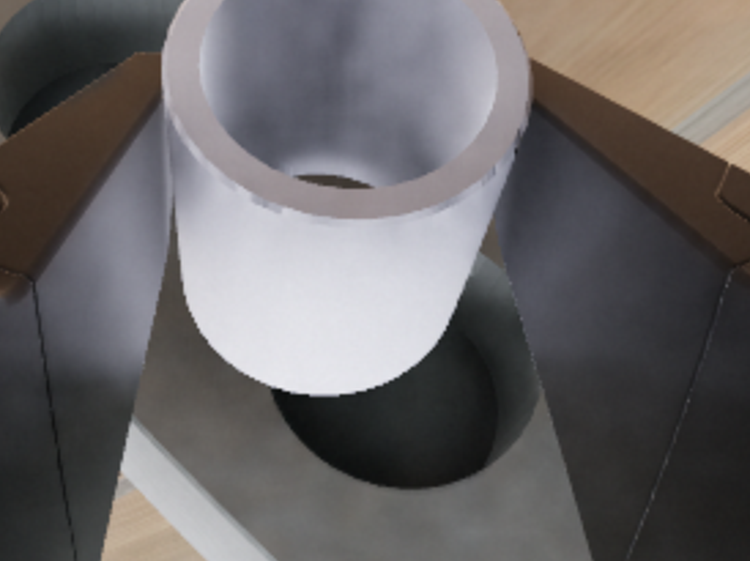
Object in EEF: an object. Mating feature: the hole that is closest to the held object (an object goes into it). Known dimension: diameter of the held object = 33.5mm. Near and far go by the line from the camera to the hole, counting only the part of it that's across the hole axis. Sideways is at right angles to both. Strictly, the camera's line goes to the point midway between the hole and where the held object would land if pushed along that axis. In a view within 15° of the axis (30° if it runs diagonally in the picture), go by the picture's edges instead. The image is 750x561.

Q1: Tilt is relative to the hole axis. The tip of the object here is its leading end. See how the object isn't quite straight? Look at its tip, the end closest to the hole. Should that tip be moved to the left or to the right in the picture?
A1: Left
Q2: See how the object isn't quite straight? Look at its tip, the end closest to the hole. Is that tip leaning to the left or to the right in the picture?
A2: Right
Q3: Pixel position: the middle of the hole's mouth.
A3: (407, 352)
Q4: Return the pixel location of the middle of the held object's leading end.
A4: (321, 266)
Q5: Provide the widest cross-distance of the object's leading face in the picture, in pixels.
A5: 276 px
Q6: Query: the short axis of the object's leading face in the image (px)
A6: 243 px
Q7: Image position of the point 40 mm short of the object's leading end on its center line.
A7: (349, 64)
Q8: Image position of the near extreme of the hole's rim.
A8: (357, 479)
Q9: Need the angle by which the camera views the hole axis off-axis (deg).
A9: 23°
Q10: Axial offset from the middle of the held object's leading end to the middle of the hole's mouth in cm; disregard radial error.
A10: 1.89 cm
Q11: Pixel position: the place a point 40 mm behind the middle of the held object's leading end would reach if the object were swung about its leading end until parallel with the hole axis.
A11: (372, 77)
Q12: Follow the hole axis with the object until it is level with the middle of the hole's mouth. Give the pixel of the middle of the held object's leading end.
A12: (305, 324)
